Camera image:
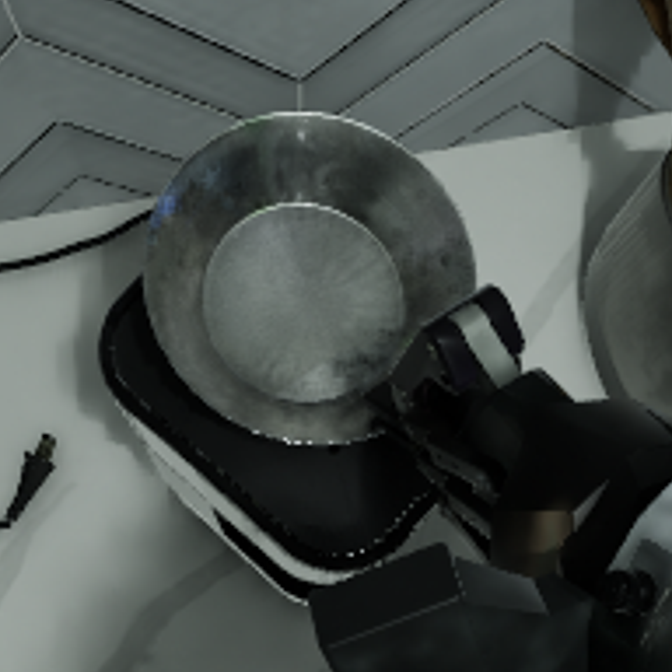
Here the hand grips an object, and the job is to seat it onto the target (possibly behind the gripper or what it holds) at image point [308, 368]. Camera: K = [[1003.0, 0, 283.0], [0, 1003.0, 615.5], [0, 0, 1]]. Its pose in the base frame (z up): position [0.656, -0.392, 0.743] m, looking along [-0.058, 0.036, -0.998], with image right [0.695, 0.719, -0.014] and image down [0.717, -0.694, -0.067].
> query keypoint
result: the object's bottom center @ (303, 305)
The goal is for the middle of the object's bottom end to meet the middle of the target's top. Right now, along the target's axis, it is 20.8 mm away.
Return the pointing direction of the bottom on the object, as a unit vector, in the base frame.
[-0.06, -0.09, -0.99]

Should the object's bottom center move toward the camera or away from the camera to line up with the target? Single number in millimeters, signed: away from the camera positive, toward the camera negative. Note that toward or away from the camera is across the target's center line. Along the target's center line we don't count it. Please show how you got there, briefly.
Bottom at (303, 305), target at (308, 368)
Gap along the axis ≈ 20.8 mm
Pushed straight on, it lands at (302, 322)
Its miss has a component of 45.8 px away from the camera
Scale that way ≈ 2.2 px/mm
Offset = 45.8 / 2.2 = 20.8 mm
Answer: -20.8

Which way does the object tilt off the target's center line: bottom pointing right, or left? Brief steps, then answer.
Bottom at (303, 305)
30 mm back along its center line: (311, 275)
If it were straight, that would be at (303, 276)
The difference has a component of 8.3 px right
At about 2.52 px/mm, that's 8.3 / 2.52 = 3.3 mm
Its back end leans asin(3.3 / 30) = 6° that way, so its bottom points left
Answer: left

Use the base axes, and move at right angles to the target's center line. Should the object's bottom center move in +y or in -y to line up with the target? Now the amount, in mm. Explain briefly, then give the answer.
Move right ≈ 2.9 mm, along [0.71, 0.70, 0.00]
Move away from the camera ≈ -20.9 mm, along [-0.70, 0.71, 0.00]
y: 2.9 × 0.7 + -20.9 × 0.71 = -12.8 mm
Answer: -y, 12.8 mm

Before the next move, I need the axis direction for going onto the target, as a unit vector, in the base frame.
[0.00, 0.00, -1.00]

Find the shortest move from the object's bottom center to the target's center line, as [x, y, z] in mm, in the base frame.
[16.7, -12.8, 0.0]

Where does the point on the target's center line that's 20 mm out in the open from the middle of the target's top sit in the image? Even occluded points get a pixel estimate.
(308, 353)

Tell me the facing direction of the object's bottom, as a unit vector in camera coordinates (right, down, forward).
[-0.10, 0.09, 0.99]
